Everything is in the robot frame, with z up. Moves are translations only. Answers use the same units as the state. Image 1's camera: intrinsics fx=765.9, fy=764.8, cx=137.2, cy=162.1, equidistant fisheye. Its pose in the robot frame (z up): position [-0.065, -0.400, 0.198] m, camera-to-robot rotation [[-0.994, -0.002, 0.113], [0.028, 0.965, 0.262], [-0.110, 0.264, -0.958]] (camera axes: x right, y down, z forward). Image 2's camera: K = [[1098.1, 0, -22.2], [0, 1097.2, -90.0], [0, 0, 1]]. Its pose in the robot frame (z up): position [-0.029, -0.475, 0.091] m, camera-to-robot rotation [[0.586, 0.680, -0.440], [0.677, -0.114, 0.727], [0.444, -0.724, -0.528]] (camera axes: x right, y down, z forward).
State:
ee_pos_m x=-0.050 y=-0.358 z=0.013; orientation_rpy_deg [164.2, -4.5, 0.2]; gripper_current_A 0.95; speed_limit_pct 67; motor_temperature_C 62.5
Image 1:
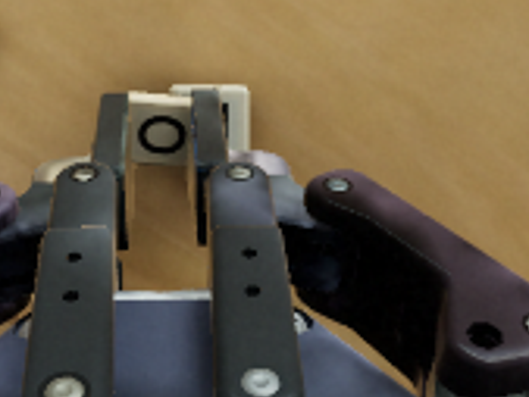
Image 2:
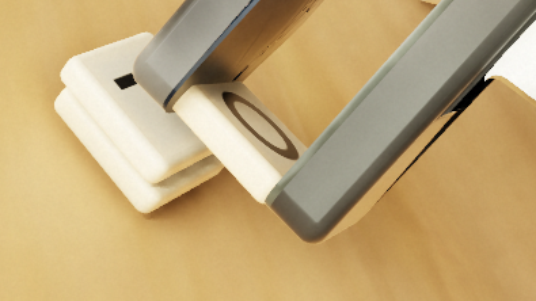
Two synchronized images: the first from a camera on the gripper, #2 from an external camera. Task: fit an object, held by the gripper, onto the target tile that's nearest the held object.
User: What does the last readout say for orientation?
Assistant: [164.2, -4.5, 0.2]
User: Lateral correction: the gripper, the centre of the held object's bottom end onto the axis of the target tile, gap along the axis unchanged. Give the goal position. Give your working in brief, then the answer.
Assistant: Now at x=-0.050 y=-0.358 z=0.013
Move by x=-0.012 y=0.000 z=0.000
x: -0.050 - 0.012 = -0.062
y: -0.358 + 0.000 = -0.358
z: 0.013 + 0.000 = 0.013
Final answer: x=-0.062 y=-0.358 z=0.013
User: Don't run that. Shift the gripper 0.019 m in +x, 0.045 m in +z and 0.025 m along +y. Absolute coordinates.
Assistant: x=-0.031 y=-0.333 z=0.058
